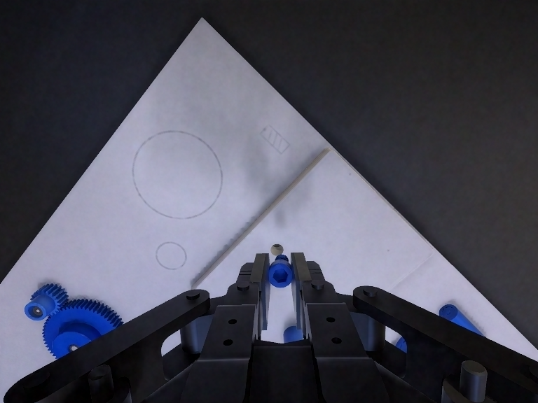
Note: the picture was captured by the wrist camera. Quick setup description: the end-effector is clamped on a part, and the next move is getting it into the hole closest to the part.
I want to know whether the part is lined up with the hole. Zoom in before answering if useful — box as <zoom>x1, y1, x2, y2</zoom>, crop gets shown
<zoom>230, 200, 330, 300</zoom>
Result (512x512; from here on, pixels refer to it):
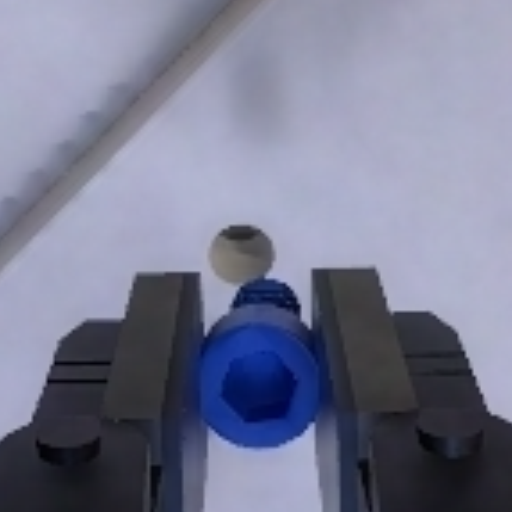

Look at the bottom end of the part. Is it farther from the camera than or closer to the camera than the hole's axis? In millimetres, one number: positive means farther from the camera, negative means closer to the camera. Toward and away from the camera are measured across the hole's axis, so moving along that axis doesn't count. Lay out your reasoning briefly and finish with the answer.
Leading end at (265, 311), hole at (241, 255)
Gap along the axis ≈ 27.5 mm
Pushed straight in, it lands at (257, 214)
Its miss has a component of 39.8 px closer to the camera
Scale that way ≈ 6.7 px/mm
Offset = 39.8 / 6.7 = 5.9 mm
Answer: -5.9

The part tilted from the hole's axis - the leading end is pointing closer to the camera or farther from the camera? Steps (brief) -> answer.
Leading end at (265, 311)
20 mm back along its center line: (259, 363)
If it were straight, that would be at (273, 401)
The difference has a component of 36.6 px closer to the camera
At about 8.45 px/mm, that's 36.6 / 8.45 = 4.3 mm
Its back end leans asin(4.3 / 20) = 12° that way, so its leading end points farther from the camera
Answer: Farther

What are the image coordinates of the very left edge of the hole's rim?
(208, 257)

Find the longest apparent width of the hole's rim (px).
65

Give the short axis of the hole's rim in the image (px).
59

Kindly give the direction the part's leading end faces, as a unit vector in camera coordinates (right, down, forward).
[0.07, -0.07, 0.99]

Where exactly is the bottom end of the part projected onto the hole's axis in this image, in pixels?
(247, 357)
